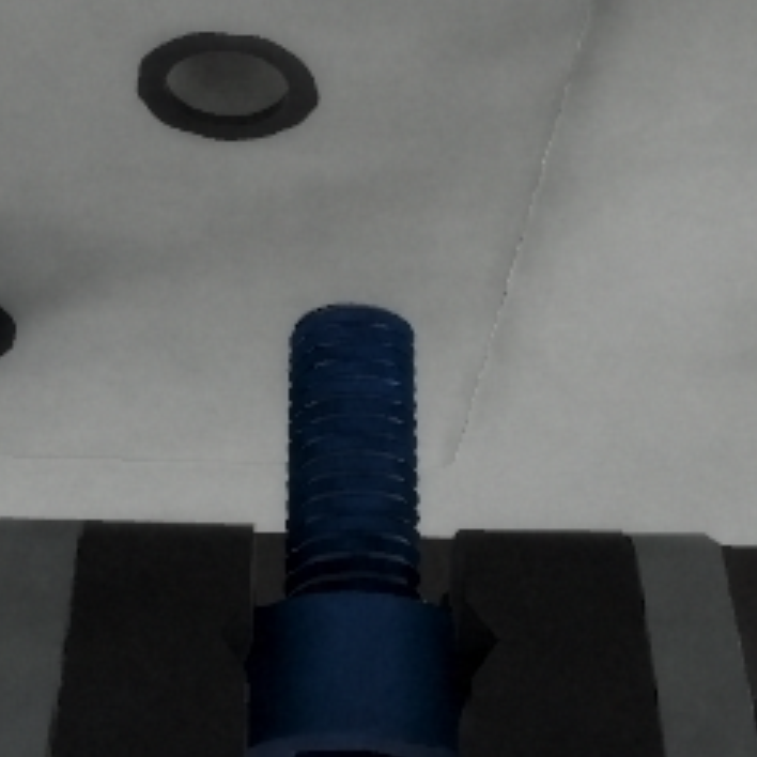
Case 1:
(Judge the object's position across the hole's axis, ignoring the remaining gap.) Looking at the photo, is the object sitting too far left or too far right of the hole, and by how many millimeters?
Too far right, 9 mm

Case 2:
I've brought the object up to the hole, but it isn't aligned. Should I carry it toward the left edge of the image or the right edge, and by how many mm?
The left edge, 9 mm

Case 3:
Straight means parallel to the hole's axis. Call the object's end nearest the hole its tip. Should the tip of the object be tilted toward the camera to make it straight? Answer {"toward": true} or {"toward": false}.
{"toward": true}

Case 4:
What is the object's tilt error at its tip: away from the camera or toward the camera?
The tip is off by 4° away from the camera.

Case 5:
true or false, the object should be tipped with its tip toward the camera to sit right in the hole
true
